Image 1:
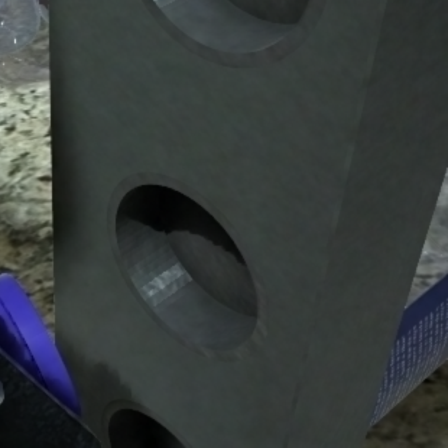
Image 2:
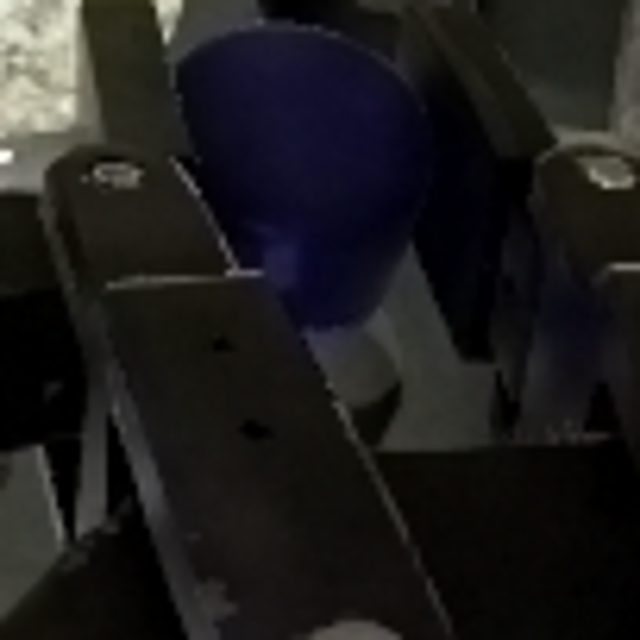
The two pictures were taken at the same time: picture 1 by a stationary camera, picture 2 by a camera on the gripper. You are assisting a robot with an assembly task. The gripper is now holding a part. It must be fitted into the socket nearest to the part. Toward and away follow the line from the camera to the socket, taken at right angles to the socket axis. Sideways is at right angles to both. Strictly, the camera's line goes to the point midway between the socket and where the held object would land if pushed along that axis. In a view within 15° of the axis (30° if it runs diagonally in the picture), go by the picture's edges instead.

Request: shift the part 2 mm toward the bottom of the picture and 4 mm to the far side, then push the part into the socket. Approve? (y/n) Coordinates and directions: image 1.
No. That move goes the wrong way. Tilt the part's back end 7° toward the bottom of the picture and 17° to the near side, pivoting on its leading end. Move the part 2 mm toward the bottom of the picture and 4 mm to the near side. Then guide it straight in.
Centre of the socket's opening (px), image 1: (181, 268)
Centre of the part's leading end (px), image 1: (42, 347)
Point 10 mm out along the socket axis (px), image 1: (144, 294)
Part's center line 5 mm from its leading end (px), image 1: (17, 360)
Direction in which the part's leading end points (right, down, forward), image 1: [0.89, -0.42, 0.17]
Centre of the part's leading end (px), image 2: (265, 240)
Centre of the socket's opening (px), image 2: (262, 379)
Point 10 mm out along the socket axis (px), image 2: (251, 341)
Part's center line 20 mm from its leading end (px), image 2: (298, 116)
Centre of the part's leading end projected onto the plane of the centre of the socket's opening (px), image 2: (298, 370)
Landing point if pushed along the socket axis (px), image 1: (164, 264)

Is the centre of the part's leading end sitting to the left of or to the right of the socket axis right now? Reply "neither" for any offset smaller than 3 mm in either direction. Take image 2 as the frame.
Right
